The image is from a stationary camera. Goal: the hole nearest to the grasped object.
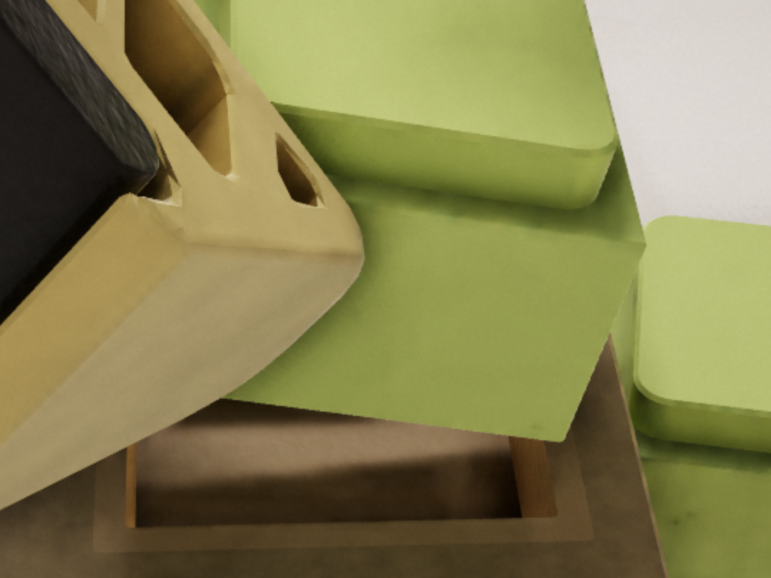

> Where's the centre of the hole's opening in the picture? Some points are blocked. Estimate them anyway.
(329, 370)
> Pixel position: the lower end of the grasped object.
(342, 274)
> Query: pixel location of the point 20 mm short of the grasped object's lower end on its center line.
(403, 63)
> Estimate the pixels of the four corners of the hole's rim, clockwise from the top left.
(131, 244), (504, 236), (558, 517), (125, 527)
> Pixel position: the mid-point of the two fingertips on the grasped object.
(316, 190)
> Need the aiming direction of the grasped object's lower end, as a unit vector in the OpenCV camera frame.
[-0.18, 0.72, 0.67]
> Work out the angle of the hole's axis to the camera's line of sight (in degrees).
46 degrees
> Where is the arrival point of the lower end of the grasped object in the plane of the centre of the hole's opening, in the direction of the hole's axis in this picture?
(339, 355)
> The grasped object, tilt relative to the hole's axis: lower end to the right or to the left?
left
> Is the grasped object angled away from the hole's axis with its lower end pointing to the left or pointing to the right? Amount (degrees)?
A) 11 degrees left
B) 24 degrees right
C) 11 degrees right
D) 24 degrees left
A
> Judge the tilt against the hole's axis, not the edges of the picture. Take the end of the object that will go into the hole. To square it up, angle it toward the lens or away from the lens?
Away from the lens
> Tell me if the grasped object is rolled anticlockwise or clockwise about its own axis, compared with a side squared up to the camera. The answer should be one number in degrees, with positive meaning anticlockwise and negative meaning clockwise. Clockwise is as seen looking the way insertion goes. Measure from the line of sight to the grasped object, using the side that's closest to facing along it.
13
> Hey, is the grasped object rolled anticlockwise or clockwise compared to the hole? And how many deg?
clockwise, 1 degree
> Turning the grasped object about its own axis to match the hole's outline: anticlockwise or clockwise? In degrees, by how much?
anticlockwise, 1 degree
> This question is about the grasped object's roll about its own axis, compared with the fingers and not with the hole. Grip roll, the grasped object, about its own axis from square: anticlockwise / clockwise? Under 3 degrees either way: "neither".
neither
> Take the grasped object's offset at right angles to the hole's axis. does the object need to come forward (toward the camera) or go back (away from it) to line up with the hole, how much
forward, 2 mm
